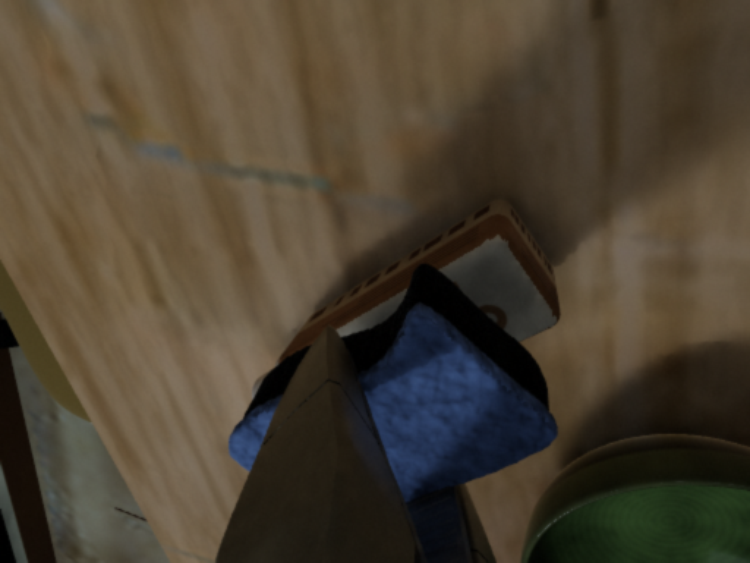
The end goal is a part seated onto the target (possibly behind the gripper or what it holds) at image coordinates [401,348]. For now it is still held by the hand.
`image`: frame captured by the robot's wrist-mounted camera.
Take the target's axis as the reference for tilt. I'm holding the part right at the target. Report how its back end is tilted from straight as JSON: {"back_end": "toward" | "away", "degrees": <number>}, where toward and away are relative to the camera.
{"back_end": "toward", "degrees": 2}
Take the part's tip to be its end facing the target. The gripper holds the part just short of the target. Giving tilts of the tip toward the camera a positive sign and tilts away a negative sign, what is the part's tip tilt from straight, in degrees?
-2°
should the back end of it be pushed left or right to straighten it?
left
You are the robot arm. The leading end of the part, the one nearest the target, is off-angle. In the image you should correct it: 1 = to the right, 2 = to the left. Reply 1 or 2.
1
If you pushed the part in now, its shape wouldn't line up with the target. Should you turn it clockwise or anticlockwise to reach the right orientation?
Turn it clockwise.
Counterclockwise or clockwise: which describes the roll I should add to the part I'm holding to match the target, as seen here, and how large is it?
Clockwise, 7°.
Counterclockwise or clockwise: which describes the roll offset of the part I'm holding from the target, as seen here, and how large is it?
Counterclockwise, 7°.
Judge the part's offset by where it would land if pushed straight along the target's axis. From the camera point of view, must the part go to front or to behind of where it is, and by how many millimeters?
To behind, 10 mm
